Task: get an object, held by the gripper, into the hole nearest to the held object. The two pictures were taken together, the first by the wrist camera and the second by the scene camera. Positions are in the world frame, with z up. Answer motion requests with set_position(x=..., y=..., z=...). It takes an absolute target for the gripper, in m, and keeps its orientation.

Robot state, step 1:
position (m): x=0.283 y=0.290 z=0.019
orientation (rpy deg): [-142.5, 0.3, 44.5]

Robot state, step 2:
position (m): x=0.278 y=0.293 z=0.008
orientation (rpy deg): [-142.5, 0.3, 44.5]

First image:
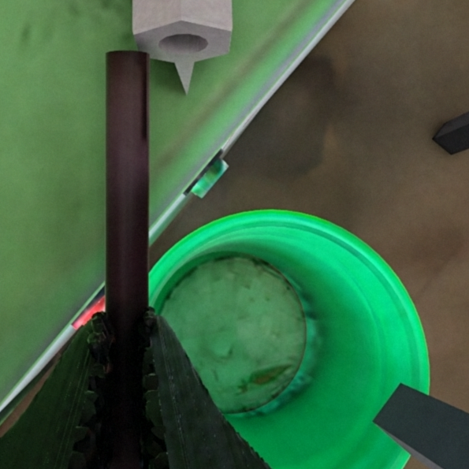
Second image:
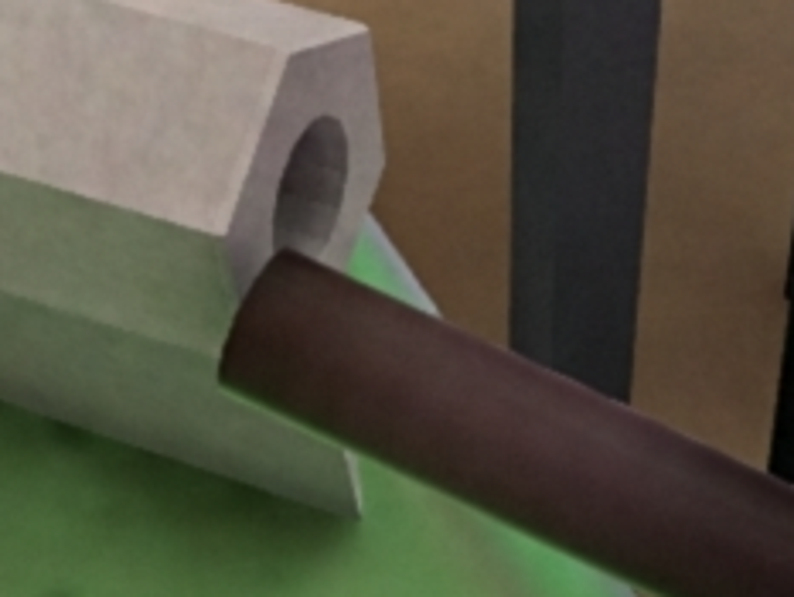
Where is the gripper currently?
x=0.278 y=0.293 z=0.008
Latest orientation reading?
[-142.5, 0.3, 44.5]
